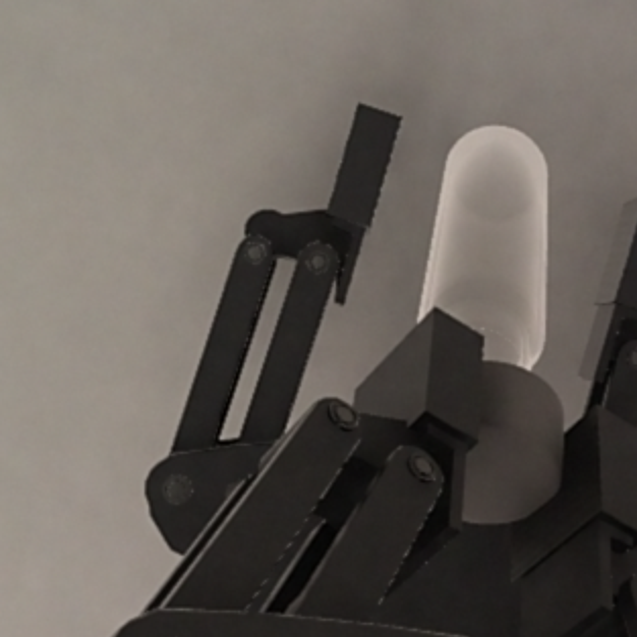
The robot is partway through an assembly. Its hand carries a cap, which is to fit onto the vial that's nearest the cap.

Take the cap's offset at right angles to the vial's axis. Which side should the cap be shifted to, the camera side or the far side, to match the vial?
The far side, 5.0 mm.
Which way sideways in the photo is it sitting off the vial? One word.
right
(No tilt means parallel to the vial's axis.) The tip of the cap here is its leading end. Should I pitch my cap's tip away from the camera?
Yes.
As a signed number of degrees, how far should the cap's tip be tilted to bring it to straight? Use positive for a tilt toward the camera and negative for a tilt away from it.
-14°
